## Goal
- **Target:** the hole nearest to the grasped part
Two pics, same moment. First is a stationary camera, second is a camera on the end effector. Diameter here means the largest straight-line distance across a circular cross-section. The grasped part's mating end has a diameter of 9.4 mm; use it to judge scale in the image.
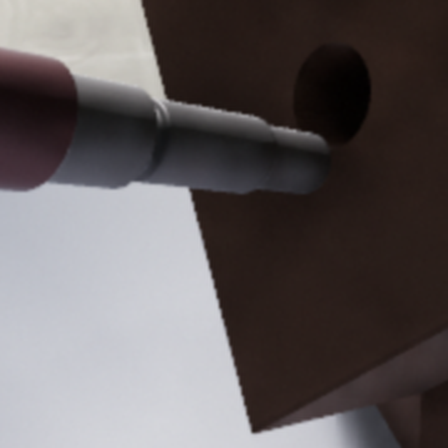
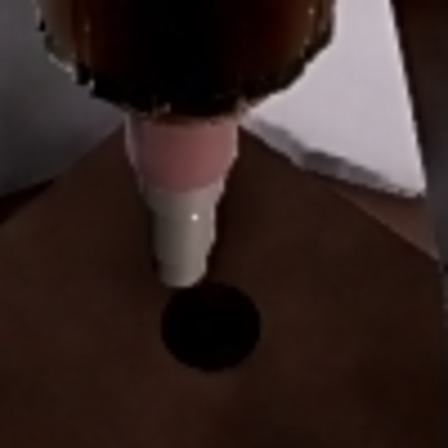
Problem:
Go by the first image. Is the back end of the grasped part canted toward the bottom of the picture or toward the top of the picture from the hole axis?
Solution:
Up
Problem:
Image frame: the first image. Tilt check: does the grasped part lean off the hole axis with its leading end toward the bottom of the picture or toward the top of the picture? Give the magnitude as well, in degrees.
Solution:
5° down
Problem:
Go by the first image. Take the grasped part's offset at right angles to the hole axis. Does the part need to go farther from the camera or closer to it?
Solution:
Farther from the camera, by 2.0 mm.
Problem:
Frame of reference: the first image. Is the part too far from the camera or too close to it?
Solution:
Too close to the camera, by 2.0 mm.
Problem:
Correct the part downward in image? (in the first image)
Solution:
No
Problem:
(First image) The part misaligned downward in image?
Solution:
Yes
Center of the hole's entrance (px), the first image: x=330, y=95
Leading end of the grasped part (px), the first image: x=313, y=164
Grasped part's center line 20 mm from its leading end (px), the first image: x=165, y=143
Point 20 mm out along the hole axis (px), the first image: x=188, y=77
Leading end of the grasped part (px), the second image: x=179, y=266
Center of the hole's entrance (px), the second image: x=210, y=325
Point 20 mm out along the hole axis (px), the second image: x=212, y=253
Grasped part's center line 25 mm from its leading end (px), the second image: x=181, y=179
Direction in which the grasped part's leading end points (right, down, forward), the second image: [0.04, 0.65, 0.76]
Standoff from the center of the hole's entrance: 3.2 mm
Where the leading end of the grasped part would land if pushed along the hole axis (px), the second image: x=179, y=276
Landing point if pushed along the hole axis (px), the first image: x=333, y=165
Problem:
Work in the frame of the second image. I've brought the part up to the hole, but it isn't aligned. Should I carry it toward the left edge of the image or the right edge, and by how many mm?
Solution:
The right edge, 4.7 mm
